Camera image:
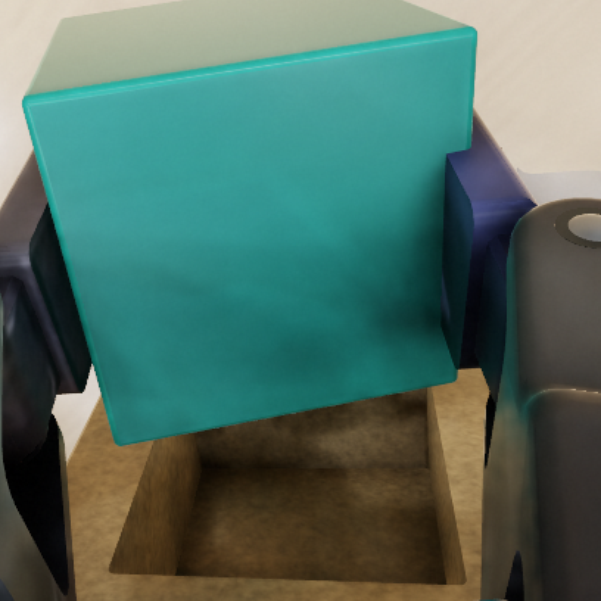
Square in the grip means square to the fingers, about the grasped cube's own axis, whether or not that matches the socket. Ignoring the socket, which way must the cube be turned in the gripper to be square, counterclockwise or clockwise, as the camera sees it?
It must be turned clockwise in the gripper.
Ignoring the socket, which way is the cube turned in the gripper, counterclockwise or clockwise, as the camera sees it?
It's turned counterclockwise in the gripper.
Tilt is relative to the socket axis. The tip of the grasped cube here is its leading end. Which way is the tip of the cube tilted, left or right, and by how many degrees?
Left, 1.7 degrees
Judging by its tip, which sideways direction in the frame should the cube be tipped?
Right
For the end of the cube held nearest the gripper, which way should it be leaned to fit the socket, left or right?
left
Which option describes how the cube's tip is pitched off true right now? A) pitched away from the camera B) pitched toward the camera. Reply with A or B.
A
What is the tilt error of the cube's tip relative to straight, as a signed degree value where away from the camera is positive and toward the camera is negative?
+3.6°
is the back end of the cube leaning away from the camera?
no
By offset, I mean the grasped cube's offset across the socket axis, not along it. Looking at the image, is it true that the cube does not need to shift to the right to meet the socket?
No
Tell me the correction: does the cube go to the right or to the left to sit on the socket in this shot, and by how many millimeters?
To the right, 2.0 millimeters
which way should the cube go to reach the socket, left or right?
right
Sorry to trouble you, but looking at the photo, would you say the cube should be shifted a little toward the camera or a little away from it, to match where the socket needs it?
toward
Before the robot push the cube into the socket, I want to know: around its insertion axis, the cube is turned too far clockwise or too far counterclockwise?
Too far counterclockwise
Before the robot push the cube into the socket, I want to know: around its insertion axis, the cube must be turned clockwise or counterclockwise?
Clockwise
